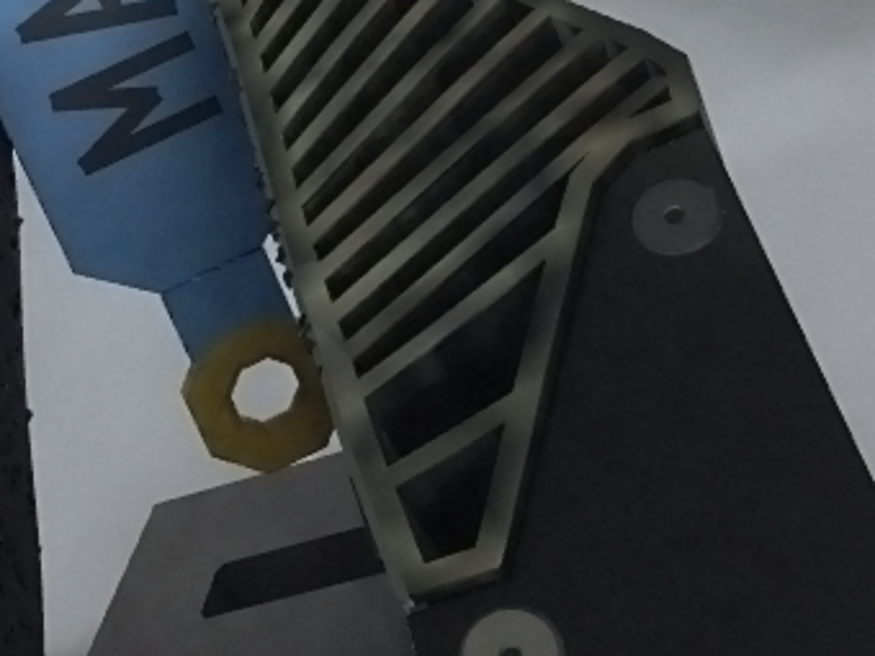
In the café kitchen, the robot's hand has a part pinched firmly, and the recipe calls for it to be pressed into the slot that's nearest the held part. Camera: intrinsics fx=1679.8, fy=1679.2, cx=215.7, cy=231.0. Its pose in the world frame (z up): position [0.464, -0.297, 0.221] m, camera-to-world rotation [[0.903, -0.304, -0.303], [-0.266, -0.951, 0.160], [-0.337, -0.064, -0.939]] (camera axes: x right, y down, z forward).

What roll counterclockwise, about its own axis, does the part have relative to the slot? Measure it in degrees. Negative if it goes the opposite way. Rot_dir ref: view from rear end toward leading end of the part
22.8
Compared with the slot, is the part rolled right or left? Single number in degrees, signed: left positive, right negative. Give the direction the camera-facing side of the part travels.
-22.8
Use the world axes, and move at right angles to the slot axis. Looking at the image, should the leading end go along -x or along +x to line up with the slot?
-x
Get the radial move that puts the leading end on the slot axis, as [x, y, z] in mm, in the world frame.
[-3.1, -0.7, 1.4]
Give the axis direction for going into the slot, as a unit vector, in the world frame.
[0.00, -0.90, -0.43]
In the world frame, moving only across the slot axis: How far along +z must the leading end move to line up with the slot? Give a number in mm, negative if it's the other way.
1.4
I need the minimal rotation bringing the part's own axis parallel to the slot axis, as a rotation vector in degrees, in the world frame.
[-1, 0, 0]
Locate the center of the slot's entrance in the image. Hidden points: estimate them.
(303, 567)
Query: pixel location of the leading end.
(294, 455)
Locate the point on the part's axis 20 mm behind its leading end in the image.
(208, 264)
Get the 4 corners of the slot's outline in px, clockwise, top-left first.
(218, 564), (406, 514), (396, 569), (198, 620)
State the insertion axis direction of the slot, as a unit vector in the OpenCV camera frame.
[0.38, 0.89, 0.26]
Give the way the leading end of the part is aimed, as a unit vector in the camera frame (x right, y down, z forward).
[0.39, 0.88, 0.28]
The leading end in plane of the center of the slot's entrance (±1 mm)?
No
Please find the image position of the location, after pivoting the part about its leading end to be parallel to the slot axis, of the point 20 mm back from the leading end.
(210, 262)
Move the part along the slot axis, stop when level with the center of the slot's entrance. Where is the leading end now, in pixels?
(336, 549)
